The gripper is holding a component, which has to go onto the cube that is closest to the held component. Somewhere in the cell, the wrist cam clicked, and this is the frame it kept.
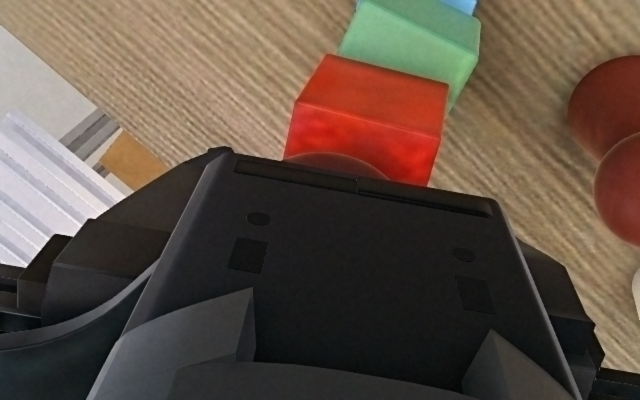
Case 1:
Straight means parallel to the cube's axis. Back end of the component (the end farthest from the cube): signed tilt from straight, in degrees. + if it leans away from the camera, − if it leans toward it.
13°
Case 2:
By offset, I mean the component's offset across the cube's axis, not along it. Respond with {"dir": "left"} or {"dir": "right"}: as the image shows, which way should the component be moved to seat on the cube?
{"dir": "right"}
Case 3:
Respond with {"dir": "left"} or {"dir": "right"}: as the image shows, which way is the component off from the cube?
{"dir": "left"}
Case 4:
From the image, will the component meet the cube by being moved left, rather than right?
No
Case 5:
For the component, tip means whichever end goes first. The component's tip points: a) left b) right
a
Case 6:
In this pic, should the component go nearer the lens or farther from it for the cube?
Nearer
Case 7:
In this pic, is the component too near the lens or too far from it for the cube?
Too far
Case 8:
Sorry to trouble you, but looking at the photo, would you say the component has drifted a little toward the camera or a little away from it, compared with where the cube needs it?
away
